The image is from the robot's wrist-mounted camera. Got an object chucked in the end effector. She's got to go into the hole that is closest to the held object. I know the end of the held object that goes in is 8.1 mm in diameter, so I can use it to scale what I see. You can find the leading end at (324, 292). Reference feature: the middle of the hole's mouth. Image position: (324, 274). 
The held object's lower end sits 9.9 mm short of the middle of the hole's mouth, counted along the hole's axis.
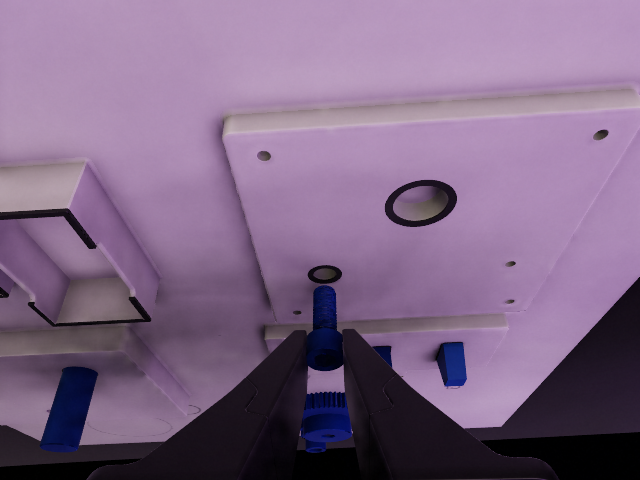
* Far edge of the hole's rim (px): (325, 281)
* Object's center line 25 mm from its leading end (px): (324, 351)
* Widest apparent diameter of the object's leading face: 23 px
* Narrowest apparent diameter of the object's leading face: 15 px
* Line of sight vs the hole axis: 58°
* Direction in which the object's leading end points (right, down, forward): [0.00, -0.66, 0.75]
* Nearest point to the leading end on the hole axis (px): (325, 297)
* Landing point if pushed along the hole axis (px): (323, 269)
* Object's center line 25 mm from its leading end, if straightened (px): (327, 359)

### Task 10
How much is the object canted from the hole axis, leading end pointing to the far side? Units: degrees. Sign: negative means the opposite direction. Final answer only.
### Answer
12

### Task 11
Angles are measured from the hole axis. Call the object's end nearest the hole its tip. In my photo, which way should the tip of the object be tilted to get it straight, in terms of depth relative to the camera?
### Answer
Toward the camera

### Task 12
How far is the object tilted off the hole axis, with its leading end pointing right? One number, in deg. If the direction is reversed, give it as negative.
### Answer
1

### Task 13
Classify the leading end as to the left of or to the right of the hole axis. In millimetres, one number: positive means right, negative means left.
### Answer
-0.3

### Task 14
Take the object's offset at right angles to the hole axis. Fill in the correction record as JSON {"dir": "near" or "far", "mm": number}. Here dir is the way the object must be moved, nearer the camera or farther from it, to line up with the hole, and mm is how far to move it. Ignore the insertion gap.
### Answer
{"dir": "far", "mm": 3.5}

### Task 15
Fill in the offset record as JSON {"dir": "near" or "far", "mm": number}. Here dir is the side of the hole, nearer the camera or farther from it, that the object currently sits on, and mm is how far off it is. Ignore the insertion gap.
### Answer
{"dir": "near", "mm": 3.5}
